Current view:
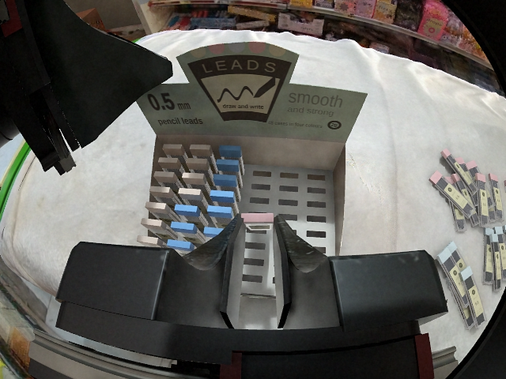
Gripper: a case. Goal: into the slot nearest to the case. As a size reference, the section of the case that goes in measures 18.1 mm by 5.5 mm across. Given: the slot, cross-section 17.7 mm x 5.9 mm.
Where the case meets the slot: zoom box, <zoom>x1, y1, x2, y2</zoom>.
<zoom>210, 160, 310, 260</zoom>
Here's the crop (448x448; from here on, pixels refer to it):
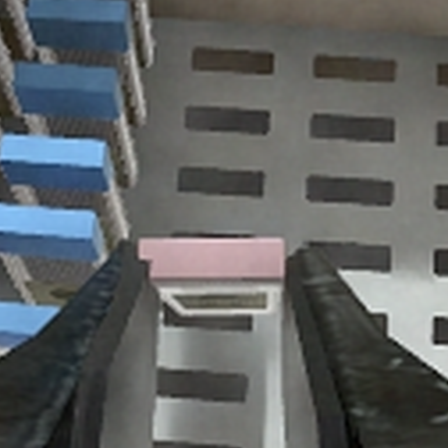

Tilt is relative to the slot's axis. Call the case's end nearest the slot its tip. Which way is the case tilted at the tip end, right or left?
Right

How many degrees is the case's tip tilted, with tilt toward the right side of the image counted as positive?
2°

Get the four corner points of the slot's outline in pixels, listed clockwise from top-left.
[163, 296], [255, 303], [252, 333], [160, 325]

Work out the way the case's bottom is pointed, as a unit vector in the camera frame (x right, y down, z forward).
[0.06, 0.22, 0.97]

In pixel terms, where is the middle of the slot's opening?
[207, 315]

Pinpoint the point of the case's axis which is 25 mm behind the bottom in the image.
[224, 290]

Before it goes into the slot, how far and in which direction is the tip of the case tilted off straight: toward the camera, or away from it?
13° away from the camera

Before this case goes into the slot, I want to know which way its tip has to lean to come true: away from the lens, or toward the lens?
Toward the lens

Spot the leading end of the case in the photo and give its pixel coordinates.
[228, 300]

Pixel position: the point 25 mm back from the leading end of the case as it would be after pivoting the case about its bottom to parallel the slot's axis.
[224, 255]

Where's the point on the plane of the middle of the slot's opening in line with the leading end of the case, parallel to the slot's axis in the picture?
[229, 313]

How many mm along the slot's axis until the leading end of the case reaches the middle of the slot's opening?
8.1 mm

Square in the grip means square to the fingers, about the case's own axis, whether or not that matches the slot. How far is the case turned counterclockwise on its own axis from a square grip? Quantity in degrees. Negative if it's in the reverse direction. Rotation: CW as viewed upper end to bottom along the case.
1
